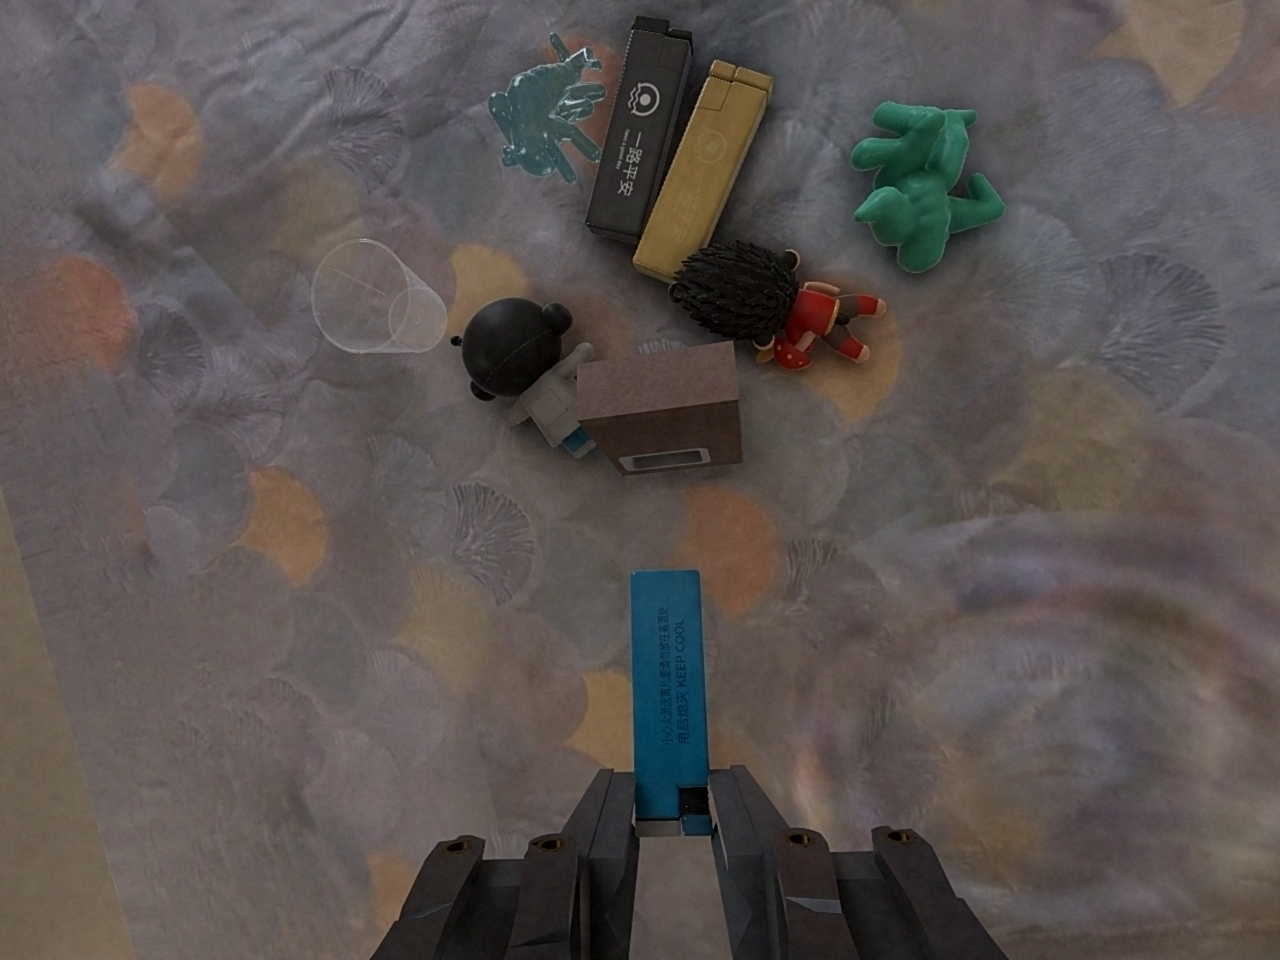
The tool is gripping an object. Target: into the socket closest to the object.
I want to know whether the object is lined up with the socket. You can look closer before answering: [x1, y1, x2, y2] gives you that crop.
[320, 350, 840, 870]
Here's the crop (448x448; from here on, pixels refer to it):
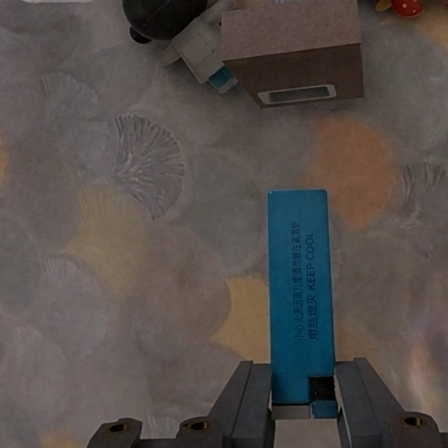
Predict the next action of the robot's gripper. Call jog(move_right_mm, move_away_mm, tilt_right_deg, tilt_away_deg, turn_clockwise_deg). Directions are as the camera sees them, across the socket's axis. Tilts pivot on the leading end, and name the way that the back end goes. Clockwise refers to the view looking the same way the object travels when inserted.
jog(2.4, -11.9, 1, -5, -9)
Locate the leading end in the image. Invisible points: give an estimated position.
(297, 190)
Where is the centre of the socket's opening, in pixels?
(297, 94)
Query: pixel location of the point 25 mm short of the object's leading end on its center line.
(299, 256)
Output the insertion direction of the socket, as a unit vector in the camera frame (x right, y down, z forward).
[-0.04, -0.95, 0.30]
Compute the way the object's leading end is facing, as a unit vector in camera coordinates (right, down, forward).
[-0.03, -0.98, 0.21]
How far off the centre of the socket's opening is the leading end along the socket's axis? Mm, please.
35.6 mm
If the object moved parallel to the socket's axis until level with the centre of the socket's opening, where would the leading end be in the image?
(292, 104)
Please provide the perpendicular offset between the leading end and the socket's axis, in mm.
12.1
